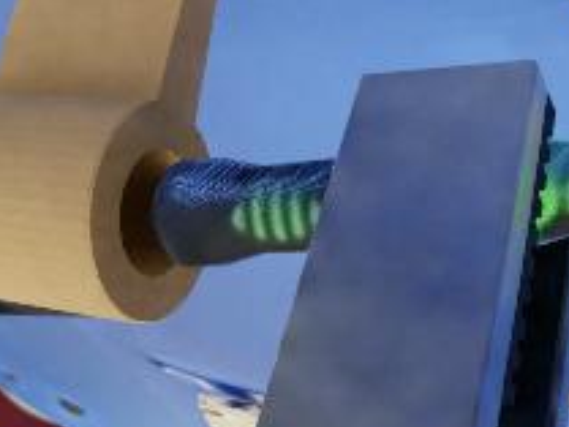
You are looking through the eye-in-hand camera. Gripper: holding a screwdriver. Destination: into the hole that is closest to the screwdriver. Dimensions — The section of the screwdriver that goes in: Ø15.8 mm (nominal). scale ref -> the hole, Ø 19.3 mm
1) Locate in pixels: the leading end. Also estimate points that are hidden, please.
(171, 214)

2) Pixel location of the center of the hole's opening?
(157, 212)

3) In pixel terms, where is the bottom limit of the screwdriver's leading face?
(172, 260)

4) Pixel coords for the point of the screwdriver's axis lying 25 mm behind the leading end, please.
(323, 205)

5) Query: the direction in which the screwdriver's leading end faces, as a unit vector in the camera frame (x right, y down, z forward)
[-0.93, 0.09, 0.36]

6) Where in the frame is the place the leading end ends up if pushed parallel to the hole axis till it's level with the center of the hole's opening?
(159, 213)

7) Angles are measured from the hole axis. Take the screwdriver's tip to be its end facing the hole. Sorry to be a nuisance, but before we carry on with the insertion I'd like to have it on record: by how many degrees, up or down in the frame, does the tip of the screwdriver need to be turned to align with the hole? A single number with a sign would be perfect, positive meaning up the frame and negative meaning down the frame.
+7.5°

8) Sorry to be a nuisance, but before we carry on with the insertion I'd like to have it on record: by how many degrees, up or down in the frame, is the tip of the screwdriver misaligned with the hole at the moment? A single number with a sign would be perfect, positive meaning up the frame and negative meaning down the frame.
-7.5°

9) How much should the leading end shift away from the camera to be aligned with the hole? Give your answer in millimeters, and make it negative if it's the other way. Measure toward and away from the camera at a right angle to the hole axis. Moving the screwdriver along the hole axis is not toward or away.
-0.5

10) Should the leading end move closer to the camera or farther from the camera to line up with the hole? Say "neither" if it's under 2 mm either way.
neither

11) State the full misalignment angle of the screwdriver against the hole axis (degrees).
7.5
